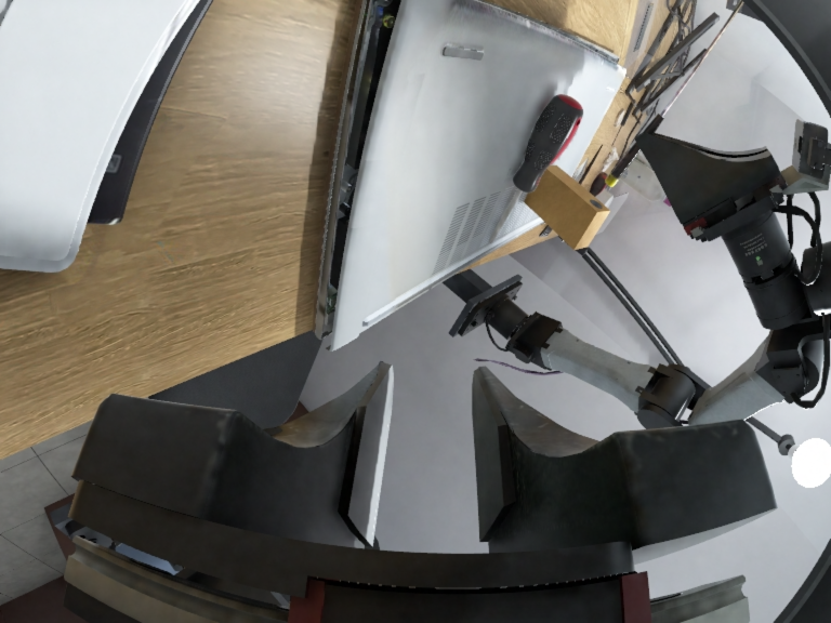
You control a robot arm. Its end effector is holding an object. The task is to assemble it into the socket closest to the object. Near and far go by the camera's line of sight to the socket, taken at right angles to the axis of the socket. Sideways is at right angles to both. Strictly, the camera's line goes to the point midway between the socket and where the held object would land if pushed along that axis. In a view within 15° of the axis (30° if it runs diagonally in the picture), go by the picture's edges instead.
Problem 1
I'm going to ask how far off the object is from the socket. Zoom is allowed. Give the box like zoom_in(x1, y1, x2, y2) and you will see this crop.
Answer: zoom_in(550, 120, 660, 230)
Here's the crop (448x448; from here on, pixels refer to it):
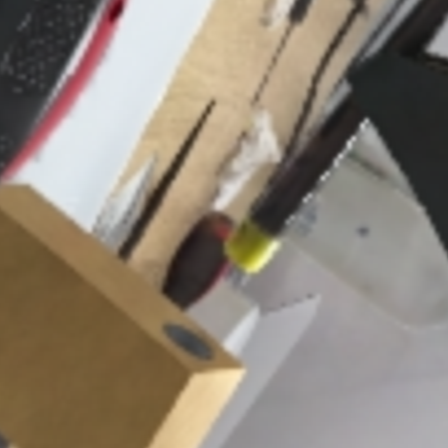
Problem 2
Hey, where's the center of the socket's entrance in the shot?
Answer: (188, 341)
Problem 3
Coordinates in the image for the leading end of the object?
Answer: (239, 259)
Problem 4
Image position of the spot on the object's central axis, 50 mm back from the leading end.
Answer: (362, 103)
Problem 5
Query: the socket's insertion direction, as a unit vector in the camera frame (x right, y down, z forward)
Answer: [-0.24, 0.65, 0.72]
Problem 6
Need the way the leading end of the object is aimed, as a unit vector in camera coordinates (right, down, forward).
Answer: [-0.30, 0.52, 0.80]
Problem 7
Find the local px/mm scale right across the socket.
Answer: 4.2
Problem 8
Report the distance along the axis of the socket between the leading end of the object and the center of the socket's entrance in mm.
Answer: 23.6 mm
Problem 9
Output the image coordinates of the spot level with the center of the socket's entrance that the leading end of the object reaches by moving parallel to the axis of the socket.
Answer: (193, 338)
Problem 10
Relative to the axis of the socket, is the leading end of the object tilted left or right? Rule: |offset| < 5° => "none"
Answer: left
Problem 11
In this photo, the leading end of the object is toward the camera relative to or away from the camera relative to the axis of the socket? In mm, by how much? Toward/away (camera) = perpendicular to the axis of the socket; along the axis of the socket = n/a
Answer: Unclear from this view: probably between 5.0 mm toward and 8.0 mm away. I'd look again from closer, or from another side.
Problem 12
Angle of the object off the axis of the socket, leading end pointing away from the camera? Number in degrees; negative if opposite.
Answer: 4.8
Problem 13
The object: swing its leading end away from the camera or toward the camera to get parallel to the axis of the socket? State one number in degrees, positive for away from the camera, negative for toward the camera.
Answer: -4.8
